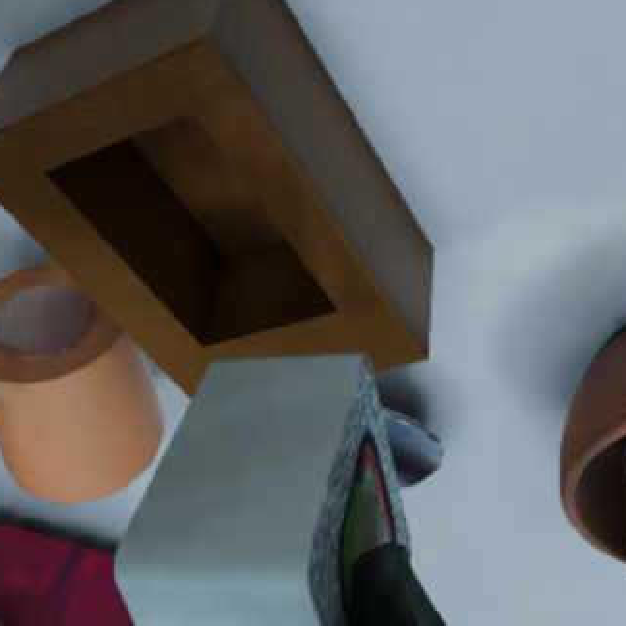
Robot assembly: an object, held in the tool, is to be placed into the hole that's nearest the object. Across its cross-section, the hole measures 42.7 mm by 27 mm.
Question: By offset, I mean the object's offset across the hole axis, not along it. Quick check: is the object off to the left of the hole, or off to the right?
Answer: It's off to the right.
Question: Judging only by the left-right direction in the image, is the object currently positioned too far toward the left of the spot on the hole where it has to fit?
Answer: No
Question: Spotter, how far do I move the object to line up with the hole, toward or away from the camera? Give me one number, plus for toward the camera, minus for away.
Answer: +8.5 mm
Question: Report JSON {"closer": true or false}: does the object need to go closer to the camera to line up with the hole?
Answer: {"closer": true}
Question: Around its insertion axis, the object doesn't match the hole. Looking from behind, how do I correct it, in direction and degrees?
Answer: Counter-clockwise by 14°
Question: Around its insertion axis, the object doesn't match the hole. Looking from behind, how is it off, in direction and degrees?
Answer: Clockwise by 14°
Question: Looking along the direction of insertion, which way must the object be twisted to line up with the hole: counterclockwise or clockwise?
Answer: counterclockwise
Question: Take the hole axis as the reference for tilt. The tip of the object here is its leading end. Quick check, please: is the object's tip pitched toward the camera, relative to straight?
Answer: No
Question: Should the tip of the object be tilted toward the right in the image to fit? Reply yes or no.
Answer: no
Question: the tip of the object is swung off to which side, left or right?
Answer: right
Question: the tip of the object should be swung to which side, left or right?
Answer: left
